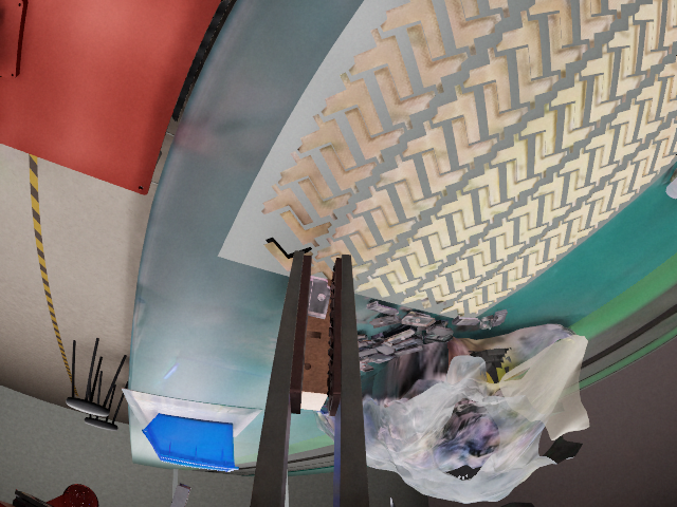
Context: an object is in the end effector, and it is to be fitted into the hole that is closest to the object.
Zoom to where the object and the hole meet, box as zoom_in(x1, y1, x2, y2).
zoom_in(270, 260, 380, 370)
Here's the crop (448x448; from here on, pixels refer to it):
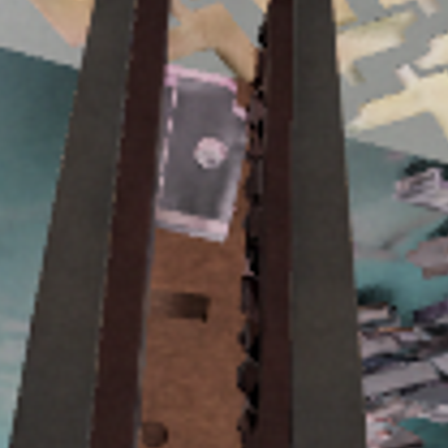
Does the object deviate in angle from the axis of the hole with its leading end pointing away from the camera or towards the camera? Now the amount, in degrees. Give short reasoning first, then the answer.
If it were straight, the object would be seen about 29° from end-on
It's seen about 40° from end-on
Its tail end leans 40 - 29 = 11° away from the camera, so its leading end points towards the camera
Answer: 11° towards
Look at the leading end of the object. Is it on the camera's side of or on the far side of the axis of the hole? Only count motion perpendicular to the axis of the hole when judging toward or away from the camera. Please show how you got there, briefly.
Leading end at (186, 224), hole at (166, 303)
Gap along the axis ≈ 15.2 mm
Pushed straight in, it lands at (171, 287)
Its miss has a component of 16.5 px away from the camera
Scale that way ≈ 7.79 px/mm
Offset = 16.5 / 7.79 = 2.1 mm
Answer: Far side
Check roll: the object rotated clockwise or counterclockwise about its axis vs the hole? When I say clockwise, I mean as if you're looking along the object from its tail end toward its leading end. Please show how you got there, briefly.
Across its leading end, its midline runs from (144, 215) to (227, 233)
Matched to the hole, that would run from (143, 218) to (228, 229)
So it's rolled about 7° clockwise
Answer: Clockwise
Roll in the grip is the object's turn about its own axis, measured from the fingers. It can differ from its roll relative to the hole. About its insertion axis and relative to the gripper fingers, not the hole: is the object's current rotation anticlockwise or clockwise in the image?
clockwise
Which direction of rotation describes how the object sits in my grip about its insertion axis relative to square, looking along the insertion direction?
Clockwise
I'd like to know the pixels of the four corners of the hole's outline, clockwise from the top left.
(126, 284), (209, 295), (207, 321), (123, 310)
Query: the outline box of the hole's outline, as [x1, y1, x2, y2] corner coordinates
[123, 284, 209, 321]
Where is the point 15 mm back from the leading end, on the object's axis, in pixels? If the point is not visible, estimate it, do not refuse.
(203, 127)
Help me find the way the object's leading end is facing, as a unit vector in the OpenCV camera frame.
[-0.16, 0.76, 0.63]
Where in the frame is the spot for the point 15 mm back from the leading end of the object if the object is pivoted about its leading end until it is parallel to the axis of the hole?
(202, 150)
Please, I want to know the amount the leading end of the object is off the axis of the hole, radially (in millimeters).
2.1
